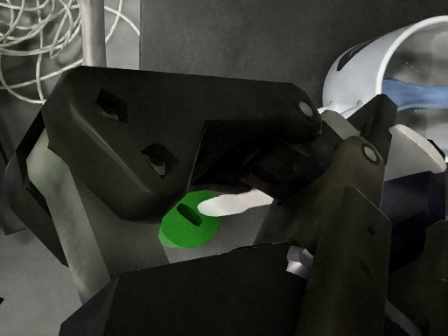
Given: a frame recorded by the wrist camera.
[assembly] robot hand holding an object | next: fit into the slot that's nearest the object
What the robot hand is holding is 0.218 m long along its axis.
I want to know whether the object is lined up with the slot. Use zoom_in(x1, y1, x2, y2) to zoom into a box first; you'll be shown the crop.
zoom_in(150, 160, 250, 260)
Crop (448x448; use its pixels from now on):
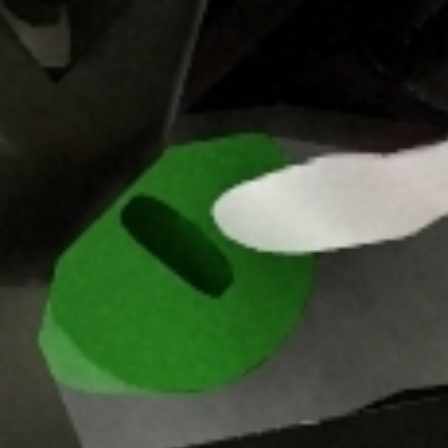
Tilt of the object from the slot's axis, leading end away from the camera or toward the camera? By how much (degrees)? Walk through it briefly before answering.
If it were straight, the object would be seen about 16° from end-on
It's seen about 16° from end-on
Its rear end leans 16 - 16 = 0°
Final answer: 0°
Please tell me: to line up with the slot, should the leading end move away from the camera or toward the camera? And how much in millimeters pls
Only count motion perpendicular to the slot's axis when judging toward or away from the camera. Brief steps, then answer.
Leading end at [229, 230], slot at [179, 243]
Gap along the axis ≈ 2.2 mm
Pushed straight in, it lands at [225, 231]
Its miss has a component of 47.8 px away from the camera
Scale that way ≈ 6.35 px/mm
Offset = 47.8 / 6.35 = 7.5 mm
Final answer: Toward, 7.5 mm
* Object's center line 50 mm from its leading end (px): [331, 200]
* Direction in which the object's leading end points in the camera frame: [-0.31, 0.16, 0.94]
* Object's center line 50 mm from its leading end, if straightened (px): [330, 202]
